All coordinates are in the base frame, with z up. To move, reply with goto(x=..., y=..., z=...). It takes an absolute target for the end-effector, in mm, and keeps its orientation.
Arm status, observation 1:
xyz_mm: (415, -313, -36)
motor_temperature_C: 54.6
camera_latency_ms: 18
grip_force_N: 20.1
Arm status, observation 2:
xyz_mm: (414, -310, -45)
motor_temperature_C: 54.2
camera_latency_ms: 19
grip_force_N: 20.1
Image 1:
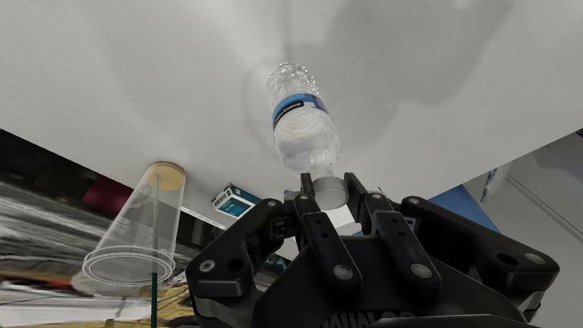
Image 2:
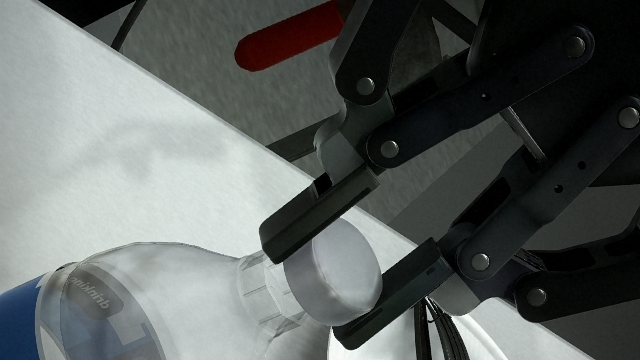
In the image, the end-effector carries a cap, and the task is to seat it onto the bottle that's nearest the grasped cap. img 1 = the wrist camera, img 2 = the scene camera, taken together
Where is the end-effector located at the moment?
(414, -310, -45)
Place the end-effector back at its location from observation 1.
goto(x=415, y=-313, z=-36)
